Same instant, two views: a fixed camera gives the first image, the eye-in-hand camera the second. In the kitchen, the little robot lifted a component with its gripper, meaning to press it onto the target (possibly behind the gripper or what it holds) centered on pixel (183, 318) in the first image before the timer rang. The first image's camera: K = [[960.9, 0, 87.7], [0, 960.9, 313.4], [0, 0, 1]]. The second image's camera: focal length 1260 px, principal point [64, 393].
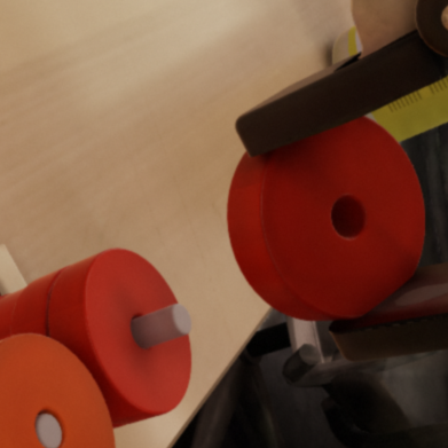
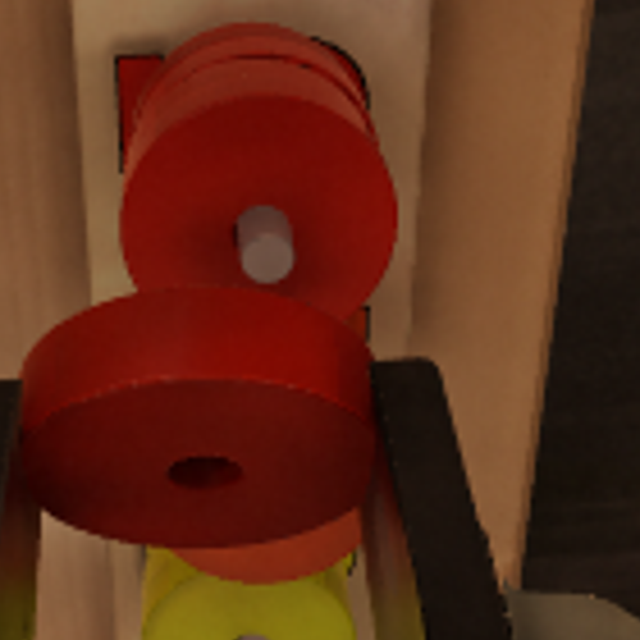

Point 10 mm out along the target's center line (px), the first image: [223, 304]
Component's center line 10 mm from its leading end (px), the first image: [346, 213]
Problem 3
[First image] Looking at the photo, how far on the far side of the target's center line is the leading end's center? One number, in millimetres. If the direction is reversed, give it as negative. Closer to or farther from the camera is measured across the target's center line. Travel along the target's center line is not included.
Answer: -2
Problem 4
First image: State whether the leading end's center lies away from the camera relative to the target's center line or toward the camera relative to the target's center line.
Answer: Toward
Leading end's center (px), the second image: [195, 387]
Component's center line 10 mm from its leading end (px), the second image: [197, 473]
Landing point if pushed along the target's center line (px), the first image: [162, 278]
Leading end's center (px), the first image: [309, 221]
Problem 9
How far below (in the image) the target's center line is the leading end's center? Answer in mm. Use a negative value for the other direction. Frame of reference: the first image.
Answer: -9
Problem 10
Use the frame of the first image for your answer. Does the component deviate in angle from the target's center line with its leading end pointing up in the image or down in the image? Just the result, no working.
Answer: Up
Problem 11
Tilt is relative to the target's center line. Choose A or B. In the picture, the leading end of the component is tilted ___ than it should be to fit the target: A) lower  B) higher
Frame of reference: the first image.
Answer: B
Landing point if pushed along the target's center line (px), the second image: [193, 259]
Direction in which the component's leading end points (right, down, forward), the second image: [0.03, -0.86, 0.51]
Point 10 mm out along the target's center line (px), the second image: [273, 293]
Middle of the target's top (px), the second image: [268, 260]
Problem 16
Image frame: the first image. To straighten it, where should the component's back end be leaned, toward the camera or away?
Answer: It should be leaned away from the camera.
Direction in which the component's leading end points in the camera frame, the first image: [-0.43, 0.04, 0.90]
